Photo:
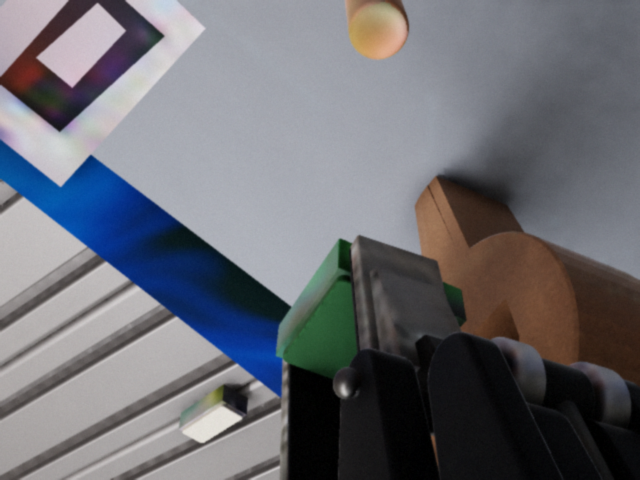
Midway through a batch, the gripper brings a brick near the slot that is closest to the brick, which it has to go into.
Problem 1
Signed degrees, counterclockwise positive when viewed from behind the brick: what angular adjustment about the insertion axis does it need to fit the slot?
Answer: +2
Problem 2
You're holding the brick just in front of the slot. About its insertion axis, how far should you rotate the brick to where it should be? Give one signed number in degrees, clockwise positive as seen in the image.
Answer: -2°
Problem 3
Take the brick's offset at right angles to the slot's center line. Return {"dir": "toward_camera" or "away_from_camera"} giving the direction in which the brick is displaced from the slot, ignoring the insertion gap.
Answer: {"dir": "toward_camera"}
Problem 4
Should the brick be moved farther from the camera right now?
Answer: Yes
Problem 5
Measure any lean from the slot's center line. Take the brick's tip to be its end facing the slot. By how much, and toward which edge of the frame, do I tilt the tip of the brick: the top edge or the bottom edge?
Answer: 3° toward the top edge
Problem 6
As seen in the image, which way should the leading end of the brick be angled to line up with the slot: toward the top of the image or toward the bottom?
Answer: top
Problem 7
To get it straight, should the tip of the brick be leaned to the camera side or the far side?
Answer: Lean it 2° to the far side.
